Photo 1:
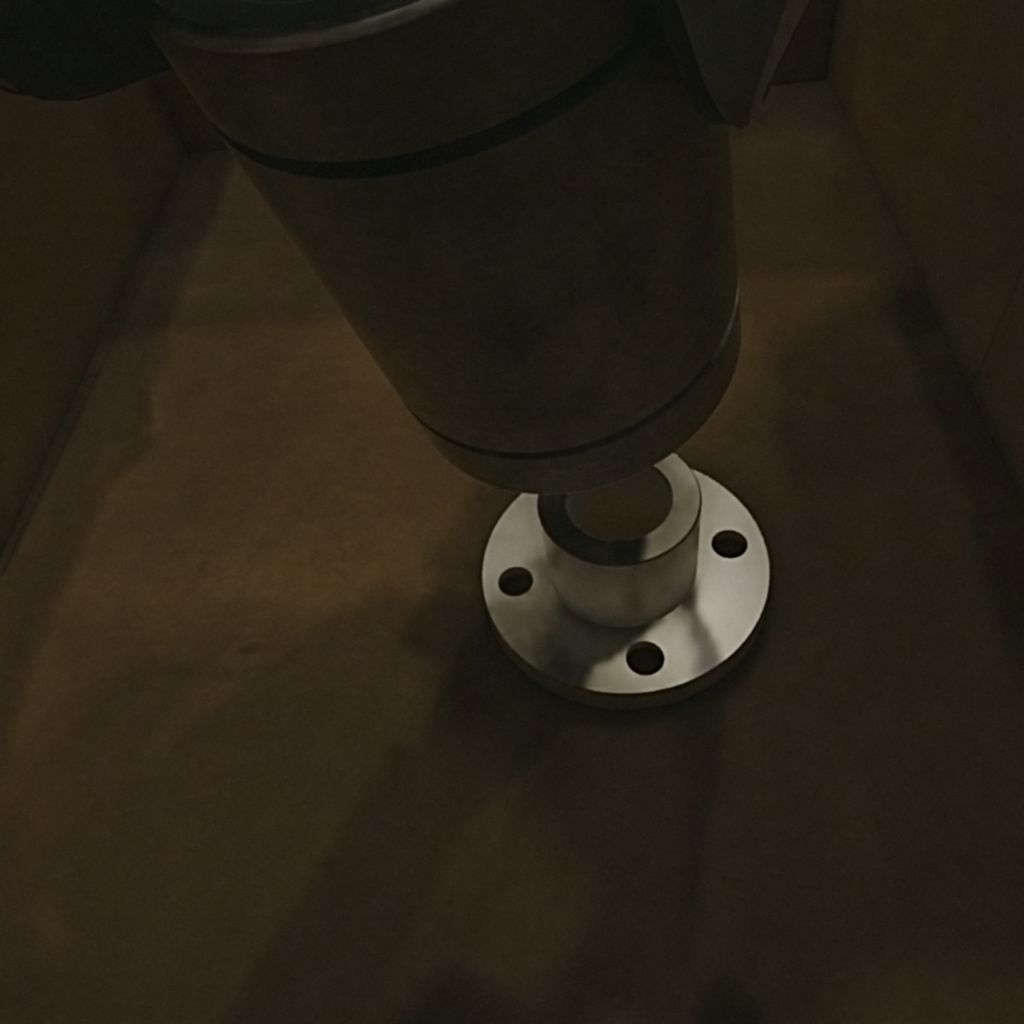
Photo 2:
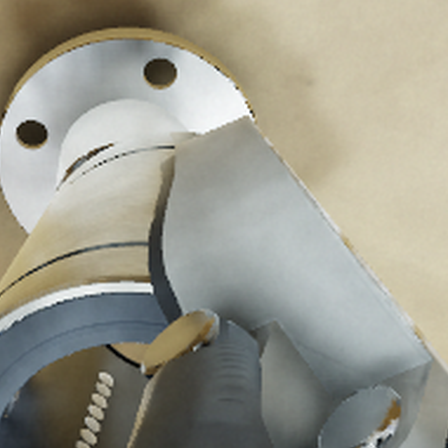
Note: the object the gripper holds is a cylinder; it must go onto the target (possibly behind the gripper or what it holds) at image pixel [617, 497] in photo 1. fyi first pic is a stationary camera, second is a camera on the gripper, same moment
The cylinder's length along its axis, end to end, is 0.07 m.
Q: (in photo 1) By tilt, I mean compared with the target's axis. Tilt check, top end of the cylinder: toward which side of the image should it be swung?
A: Right

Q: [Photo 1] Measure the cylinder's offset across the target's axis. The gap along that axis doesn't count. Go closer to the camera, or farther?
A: Closer.

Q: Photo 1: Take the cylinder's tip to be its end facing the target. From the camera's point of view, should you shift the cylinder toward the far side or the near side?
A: The near side

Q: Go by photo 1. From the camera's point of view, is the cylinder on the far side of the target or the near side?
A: The far side

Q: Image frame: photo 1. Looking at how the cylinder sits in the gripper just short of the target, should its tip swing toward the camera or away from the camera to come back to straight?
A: Its tip should swing 11° toward the camera.

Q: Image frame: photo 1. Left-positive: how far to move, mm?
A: -5.9 mm
